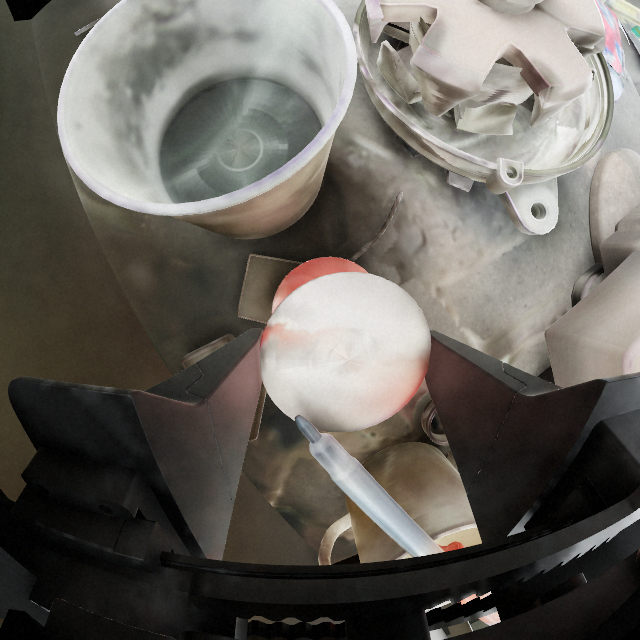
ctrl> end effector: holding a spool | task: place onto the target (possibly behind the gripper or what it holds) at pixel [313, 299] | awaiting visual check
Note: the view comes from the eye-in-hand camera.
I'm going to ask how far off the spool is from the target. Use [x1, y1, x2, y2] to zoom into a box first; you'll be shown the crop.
[210, 160, 480, 430]
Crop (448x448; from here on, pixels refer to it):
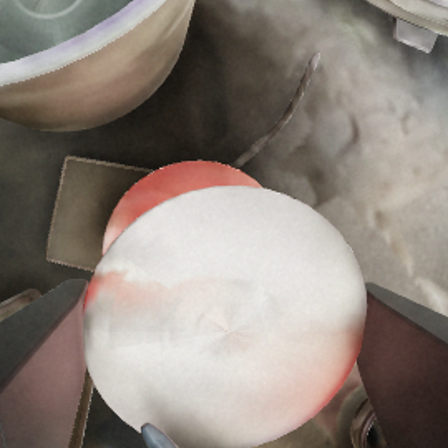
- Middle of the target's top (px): x=171, y=230
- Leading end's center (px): x=195, y=251
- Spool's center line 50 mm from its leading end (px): x=214, y=306
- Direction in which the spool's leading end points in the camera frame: [-0.06, -0.26, 0.96]

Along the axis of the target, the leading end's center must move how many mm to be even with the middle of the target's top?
Hard to tell when looking along the axis: roughly 2 to 21 mm. A side view would help.
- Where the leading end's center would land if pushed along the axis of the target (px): x=192, y=247

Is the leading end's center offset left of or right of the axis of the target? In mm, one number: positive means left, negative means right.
-6.7

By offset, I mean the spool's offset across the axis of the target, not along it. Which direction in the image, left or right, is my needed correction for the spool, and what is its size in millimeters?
Left, 6.7 mm

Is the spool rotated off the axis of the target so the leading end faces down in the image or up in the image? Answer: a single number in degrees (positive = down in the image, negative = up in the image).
-5

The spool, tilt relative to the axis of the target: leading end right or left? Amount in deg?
Right, 1 deg

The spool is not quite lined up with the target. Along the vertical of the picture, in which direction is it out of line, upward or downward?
Downward

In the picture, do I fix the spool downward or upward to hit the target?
Fix it upward in the picture.

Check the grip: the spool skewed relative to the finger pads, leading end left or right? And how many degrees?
Left, 1 deg
